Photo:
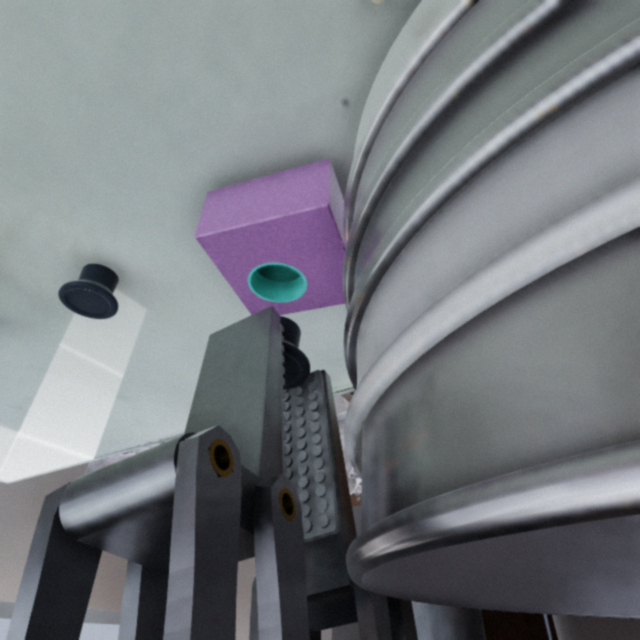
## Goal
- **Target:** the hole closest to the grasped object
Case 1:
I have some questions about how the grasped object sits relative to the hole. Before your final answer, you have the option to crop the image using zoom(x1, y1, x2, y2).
zoom(220, 240, 340, 360)
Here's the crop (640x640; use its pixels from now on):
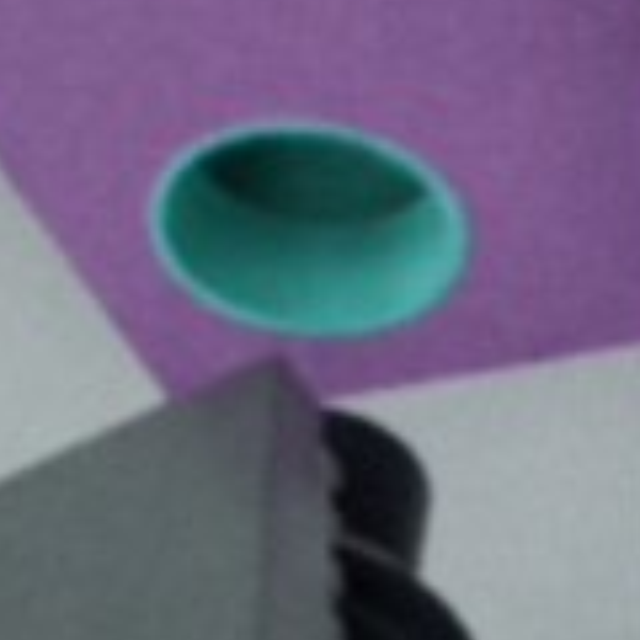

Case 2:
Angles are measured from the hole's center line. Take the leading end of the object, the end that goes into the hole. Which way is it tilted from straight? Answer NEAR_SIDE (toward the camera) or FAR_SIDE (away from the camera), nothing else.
FAR_SIDE

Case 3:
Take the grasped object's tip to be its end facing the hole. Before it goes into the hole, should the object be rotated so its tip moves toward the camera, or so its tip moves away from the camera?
It should be rotated so its tip moves toward the camera.

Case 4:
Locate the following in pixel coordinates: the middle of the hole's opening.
(306, 232)

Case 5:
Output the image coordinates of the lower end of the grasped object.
(309, 486)

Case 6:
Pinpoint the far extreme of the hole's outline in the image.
(296, 323)

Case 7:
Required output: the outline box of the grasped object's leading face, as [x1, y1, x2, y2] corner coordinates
[187, 400, 432, 566]

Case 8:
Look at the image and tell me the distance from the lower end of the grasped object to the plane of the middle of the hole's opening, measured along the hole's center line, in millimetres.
22.2 mm

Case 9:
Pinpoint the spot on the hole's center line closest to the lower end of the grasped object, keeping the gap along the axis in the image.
(276, 483)

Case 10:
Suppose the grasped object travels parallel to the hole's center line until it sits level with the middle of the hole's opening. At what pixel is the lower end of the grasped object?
(337, 236)
